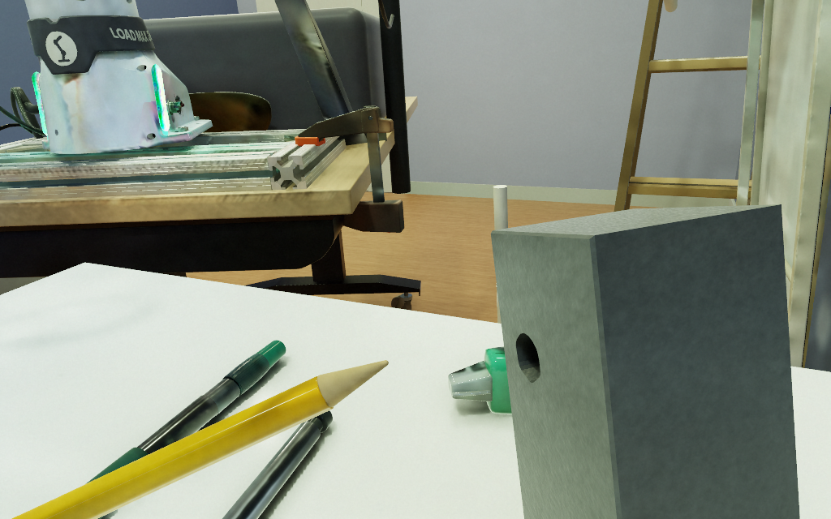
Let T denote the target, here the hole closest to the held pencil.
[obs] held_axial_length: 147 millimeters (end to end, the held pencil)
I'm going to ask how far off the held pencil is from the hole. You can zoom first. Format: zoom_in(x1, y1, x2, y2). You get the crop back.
zoom_in(200, 89, 630, 519)
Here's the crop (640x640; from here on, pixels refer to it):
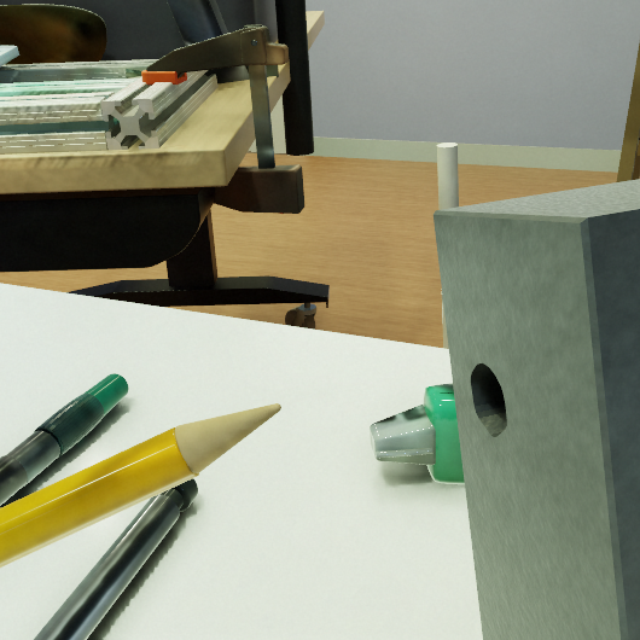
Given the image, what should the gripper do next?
Swing the held pencil's rear end 13 degrees toward the top of the picture and 19 degrees to the near side, pivoting on its leading end. Move the held pencil 5 mm toward the bottom of the picture and 3 mm to the near side. Then slide it straight in.
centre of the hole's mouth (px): (488, 400)
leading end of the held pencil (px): (280, 405)
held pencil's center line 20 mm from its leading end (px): (145, 469)
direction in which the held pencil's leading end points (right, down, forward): [0.90, -0.43, -0.02]
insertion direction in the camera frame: [0.95, -0.16, 0.26]
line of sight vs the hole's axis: 66 degrees
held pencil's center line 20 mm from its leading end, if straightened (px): (128, 437)
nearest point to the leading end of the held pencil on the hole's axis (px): (293, 443)
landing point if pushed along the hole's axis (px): (469, 366)
